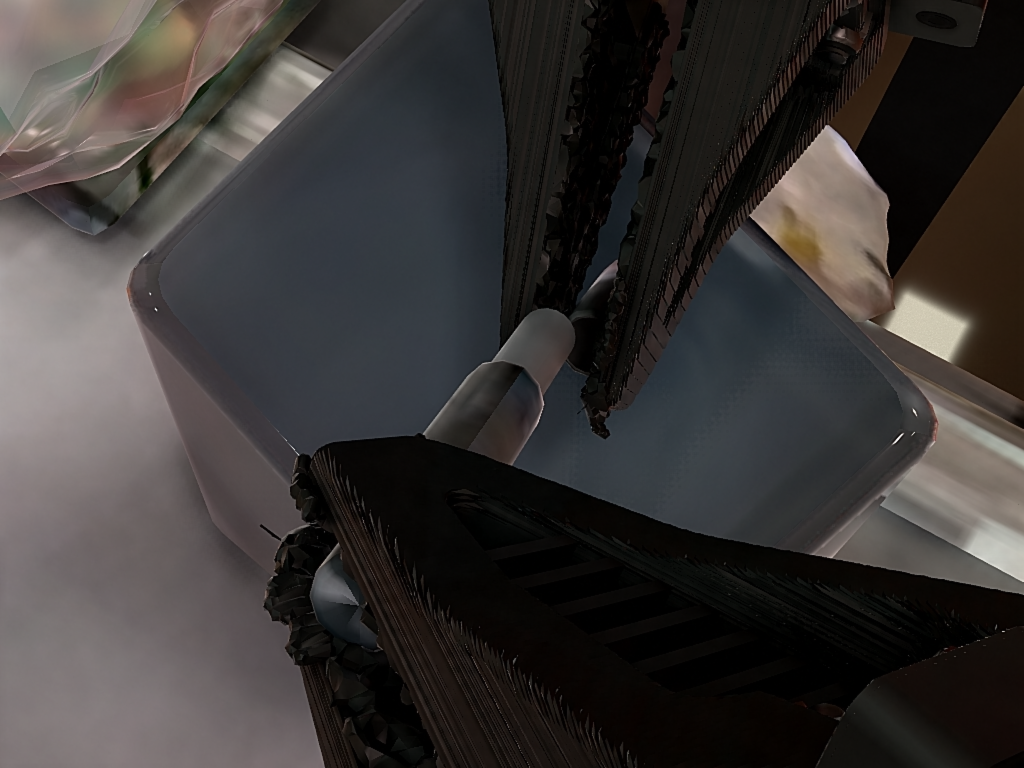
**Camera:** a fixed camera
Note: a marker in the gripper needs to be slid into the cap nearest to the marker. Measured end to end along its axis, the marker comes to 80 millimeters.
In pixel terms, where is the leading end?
(547, 335)

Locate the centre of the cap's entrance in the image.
(591, 345)

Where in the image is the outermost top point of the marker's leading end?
(547, 308)

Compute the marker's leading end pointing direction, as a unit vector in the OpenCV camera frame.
[0.24, -0.35, 0.91]

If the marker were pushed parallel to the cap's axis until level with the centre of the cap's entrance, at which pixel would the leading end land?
(581, 293)

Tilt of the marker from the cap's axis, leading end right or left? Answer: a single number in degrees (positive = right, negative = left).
-4

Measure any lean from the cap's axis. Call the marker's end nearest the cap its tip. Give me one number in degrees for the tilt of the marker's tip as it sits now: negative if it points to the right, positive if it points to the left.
+4°

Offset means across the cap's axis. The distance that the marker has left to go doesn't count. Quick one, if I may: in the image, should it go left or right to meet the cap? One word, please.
right

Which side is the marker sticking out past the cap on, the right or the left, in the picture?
left

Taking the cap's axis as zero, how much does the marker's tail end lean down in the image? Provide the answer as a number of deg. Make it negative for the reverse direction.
-2

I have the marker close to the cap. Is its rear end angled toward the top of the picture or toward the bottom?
Top

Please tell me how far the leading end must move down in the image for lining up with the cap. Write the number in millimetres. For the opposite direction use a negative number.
+8.1

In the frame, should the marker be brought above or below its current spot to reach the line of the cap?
Below

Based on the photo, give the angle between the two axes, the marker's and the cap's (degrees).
4
